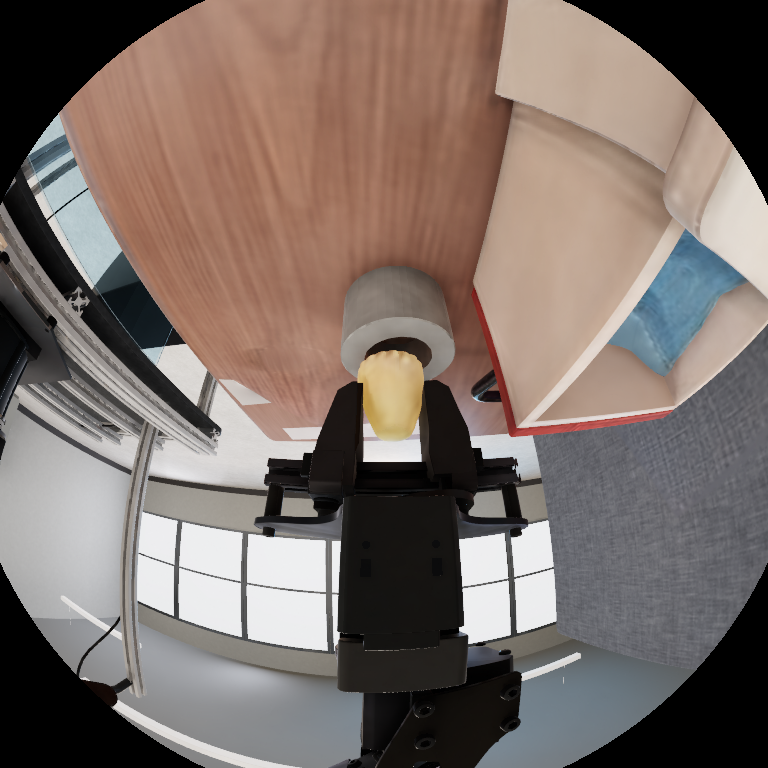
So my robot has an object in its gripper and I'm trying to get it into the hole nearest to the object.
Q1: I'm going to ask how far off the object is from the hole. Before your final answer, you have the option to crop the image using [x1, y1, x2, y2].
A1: [310, 290, 510, 490]
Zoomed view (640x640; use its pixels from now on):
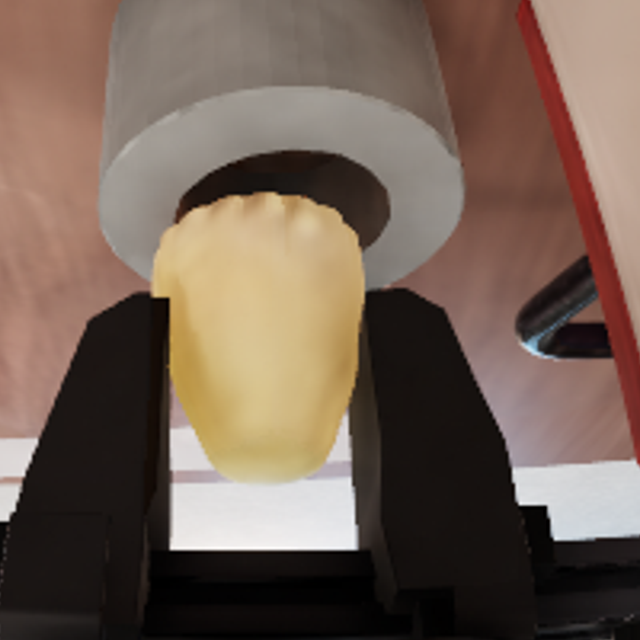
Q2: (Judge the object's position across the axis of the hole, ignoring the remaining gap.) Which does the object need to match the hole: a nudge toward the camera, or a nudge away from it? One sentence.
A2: It needs a nudge toward the camera.
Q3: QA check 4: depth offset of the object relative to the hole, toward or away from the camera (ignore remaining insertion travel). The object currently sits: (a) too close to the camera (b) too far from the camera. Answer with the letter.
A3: b
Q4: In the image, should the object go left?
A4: No
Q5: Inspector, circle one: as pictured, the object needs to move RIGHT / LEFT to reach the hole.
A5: Right
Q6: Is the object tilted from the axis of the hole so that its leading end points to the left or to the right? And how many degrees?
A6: 1 deg right
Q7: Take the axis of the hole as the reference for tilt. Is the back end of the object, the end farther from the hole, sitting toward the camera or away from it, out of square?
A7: Toward the camera
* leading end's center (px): [257, 254]
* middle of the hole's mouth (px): [283, 218]
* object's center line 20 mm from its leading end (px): [261, 365]
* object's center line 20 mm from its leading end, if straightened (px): [263, 370]
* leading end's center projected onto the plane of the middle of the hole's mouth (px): [256, 232]
